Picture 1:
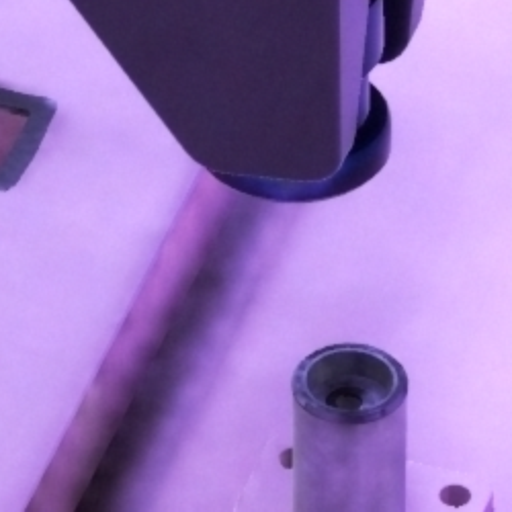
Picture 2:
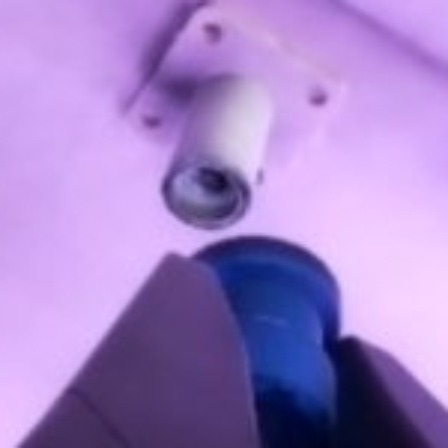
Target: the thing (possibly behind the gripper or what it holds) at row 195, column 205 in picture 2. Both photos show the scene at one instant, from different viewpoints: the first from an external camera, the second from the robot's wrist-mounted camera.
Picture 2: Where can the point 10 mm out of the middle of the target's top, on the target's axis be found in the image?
[183, 266]
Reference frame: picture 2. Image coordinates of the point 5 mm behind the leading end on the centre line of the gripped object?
[252, 343]
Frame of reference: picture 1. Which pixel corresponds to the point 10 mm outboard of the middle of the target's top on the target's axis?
[350, 274]
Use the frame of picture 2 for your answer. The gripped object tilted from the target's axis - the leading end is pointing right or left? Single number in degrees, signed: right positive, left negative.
-5.5
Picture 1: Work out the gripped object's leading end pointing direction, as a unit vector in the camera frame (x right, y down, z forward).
[0.03, 0.84, 0.55]
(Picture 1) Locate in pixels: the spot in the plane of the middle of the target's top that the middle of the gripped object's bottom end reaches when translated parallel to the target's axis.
[294, 320]
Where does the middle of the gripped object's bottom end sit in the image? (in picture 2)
[255, 299]
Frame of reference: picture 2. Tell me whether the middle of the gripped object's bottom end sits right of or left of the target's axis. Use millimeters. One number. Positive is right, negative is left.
6.4
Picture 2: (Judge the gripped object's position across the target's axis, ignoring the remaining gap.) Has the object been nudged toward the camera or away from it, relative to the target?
Toward it
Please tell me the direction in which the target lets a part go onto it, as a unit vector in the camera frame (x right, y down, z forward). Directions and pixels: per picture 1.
[0.02, 0.78, 0.63]
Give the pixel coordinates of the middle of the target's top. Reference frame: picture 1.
[349, 379]
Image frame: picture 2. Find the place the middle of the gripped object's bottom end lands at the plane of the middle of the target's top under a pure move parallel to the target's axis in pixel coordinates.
[282, 180]
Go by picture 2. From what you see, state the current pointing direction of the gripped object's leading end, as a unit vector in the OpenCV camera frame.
[0.00, -0.51, 0.86]
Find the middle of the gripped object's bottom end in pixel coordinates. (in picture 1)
[294, 150]
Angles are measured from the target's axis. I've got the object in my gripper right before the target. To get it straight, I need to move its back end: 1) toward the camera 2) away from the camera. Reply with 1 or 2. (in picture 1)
1
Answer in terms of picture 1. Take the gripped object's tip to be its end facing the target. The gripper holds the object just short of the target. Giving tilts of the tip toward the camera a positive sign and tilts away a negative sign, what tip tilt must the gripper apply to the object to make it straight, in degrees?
-5.5°
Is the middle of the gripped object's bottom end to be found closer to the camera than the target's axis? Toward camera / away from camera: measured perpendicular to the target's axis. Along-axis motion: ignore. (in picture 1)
No
